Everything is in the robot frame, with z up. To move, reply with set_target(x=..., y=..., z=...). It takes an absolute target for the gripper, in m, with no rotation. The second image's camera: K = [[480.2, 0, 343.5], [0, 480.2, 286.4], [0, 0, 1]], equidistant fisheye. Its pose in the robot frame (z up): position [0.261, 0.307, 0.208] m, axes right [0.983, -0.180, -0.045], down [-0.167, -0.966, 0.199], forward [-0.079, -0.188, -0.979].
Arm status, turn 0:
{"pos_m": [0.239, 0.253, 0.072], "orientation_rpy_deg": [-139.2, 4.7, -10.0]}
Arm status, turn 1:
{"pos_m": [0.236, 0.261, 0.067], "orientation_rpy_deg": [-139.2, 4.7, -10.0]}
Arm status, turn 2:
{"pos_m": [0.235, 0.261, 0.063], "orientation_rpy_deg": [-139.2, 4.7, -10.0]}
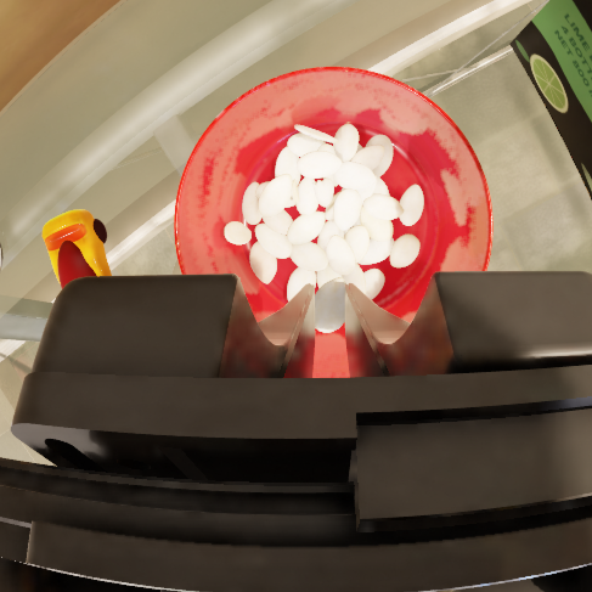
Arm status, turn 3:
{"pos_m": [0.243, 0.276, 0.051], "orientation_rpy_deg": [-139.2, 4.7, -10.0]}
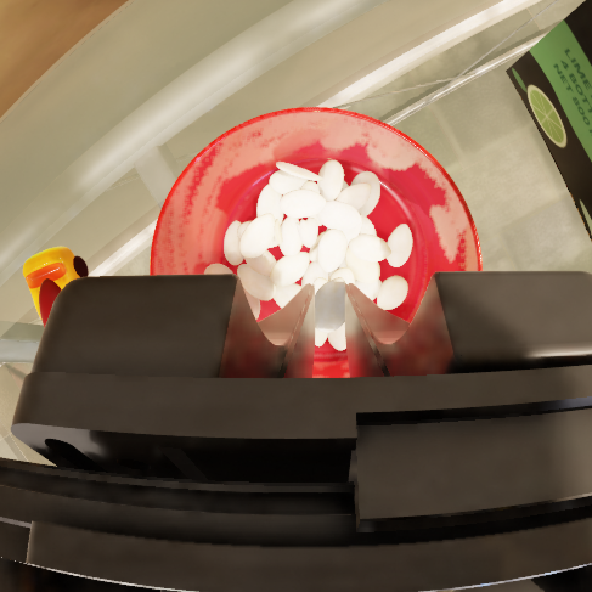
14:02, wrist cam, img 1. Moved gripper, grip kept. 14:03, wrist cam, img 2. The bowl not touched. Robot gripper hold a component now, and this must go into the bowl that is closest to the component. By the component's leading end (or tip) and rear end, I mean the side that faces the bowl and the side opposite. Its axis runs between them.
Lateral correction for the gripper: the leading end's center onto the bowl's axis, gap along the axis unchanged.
set_target(x=0.237, y=0.284, z=0.051)
